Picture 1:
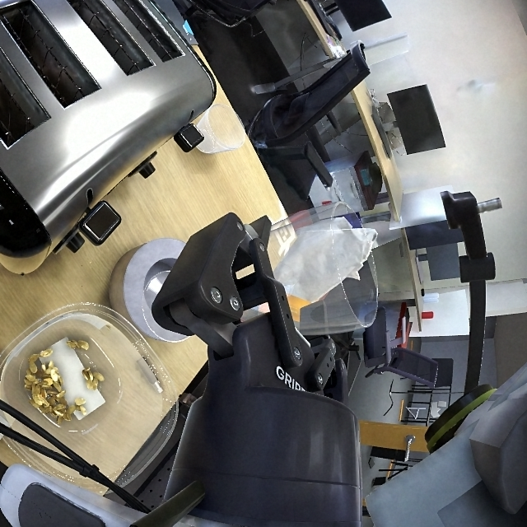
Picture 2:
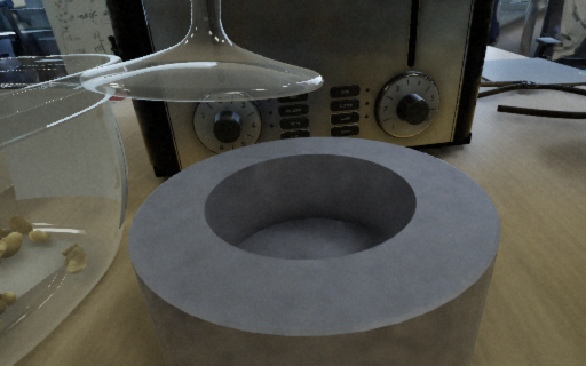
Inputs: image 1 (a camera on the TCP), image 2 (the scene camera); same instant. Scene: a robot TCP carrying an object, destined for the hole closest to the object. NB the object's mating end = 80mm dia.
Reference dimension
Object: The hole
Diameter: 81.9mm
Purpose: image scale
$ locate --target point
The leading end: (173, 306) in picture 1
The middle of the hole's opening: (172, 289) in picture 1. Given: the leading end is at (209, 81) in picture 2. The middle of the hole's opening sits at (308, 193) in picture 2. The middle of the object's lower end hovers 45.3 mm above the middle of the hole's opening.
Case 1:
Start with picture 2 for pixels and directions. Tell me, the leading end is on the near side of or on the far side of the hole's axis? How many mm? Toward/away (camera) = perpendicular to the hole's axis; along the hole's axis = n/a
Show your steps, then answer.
Picture 2: leading end at (209, 81), hole at (308, 193)
Picture 1: leading end at (173, 306), hole at (172, 289)
Let g be the gap along the axis, d the offset away from picture 2's camera, and s the offset to the right in picture 2
s ≈ -32.0 mm
In picture 2 it looks 41.4 mm out along the axis: 0.88 g + 0.48 d + 0.06 s = 41.4
In picture 1 it looks 0.2 mm out along the axis: 0.52 g - 0.63 d + 0.58 s = 0.2
Solving: g = 45.1 mm, d = 7.5 mm
Answer: 7.5 mm to the far side

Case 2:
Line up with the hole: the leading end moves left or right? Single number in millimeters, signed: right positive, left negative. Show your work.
Leading end at (209, 81), hole at (308, 193)
Gap along the axis ≈ 45.3 mm
Pushed straight in, it lands at (228, 193)
Its miss has a component of 79.2 px left
Scale that way ≈ 2.48 px/mm
Offset = 79.2 / 2.48 = 31.9 mm
Answer: 31.9

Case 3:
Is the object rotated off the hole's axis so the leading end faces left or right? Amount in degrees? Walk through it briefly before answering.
Leading end at (209, 81)
10 mm back along its center line: (208, 51)
If it were straight, that would be at (204, 51)
The difference has a component of 3.0 px right
At about 2.96 px/mm, that's 3.0 / 2.96 = 1.0 mm
Its tail end leans asin(1.0 / 10) = 6° that way, so its leading end points left
Answer: 6 degrees left

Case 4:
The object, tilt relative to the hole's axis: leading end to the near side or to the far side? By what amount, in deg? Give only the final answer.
3 degrees to the near side
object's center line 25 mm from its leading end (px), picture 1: (186, 303)
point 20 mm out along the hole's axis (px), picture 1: (180, 288)
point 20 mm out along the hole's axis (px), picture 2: (305, 146)
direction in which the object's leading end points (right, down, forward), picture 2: [-0.03, 0.92, 0.39]
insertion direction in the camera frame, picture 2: [0.06, 0.89, 0.45]
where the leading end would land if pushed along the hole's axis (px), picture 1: (154, 305)

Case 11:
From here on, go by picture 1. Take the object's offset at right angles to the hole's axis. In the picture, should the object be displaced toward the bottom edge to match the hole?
No

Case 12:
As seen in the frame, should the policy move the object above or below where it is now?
Above

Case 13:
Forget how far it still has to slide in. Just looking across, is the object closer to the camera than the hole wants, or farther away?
closer

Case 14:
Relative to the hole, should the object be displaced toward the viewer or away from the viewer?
Away from the viewer
